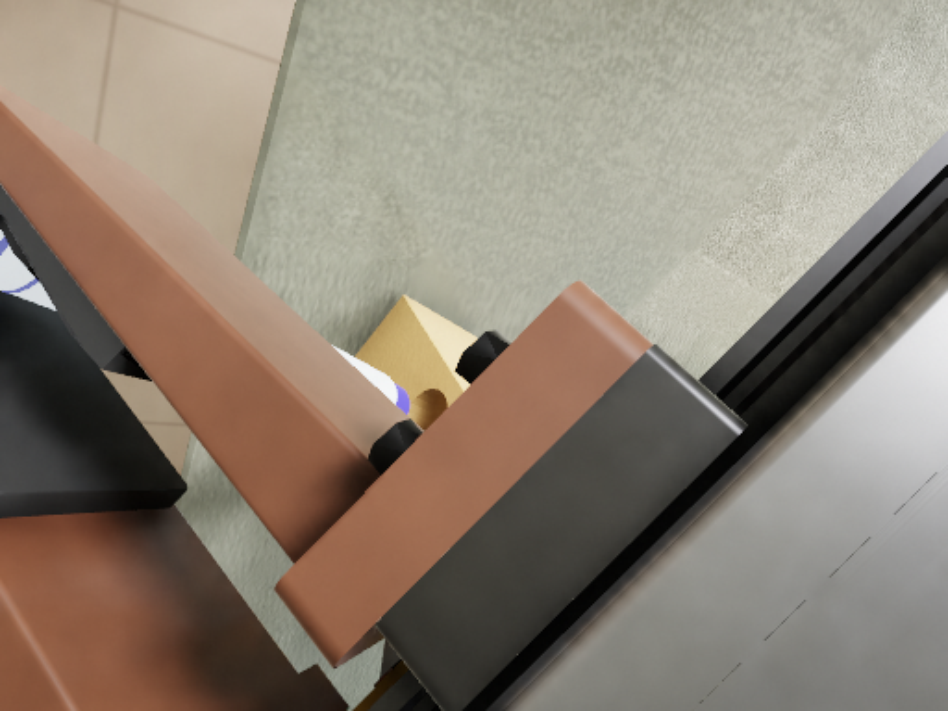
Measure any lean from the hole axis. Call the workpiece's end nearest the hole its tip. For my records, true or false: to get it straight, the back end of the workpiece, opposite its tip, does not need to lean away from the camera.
False

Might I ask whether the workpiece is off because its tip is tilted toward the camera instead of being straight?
No

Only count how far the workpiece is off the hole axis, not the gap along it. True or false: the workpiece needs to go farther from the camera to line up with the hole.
False
